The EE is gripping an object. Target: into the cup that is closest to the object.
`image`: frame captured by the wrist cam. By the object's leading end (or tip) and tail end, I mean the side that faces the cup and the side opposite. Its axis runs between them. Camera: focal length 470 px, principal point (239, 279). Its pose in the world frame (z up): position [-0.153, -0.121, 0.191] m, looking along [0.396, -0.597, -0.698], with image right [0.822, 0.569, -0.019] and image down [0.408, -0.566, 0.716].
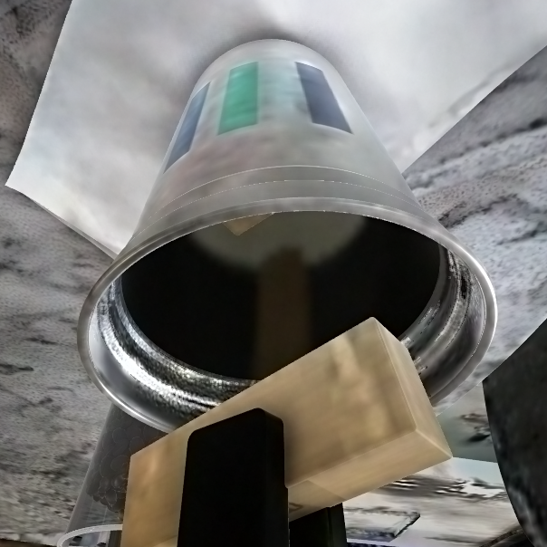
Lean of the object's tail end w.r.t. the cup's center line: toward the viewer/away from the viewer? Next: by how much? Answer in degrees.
Toward, 4°
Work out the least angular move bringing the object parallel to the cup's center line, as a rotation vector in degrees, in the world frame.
[6, -2, 0]
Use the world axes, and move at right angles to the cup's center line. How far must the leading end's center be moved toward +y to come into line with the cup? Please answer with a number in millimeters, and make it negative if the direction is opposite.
8.0
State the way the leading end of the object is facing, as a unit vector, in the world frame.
[-0.03, -0.10, -0.99]
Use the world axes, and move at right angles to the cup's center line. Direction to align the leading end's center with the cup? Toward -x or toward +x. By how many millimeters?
+x, 1.9 mm
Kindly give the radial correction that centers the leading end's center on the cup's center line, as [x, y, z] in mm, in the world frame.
[1.9, 8.0, 0.0]
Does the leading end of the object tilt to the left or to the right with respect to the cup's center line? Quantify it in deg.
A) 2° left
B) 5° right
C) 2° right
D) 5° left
D
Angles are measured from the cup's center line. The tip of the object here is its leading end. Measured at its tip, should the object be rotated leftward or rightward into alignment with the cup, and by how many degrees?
Rightward, 5°
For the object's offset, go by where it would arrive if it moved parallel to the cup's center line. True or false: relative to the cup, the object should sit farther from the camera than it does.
False
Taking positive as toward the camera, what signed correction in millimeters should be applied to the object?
+5.2 mm
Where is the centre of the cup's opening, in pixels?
(280, 362)
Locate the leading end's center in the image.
(254, 406)
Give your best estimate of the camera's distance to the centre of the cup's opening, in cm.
11.7 cm
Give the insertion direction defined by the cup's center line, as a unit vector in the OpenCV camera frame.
[0.02, -0.72, 0.70]
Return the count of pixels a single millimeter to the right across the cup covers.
4.1
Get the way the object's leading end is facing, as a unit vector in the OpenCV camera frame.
[-0.06, -0.67, 0.74]
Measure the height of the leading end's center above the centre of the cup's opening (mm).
9.0 mm
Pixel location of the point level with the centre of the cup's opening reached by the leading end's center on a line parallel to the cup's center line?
(254, 374)
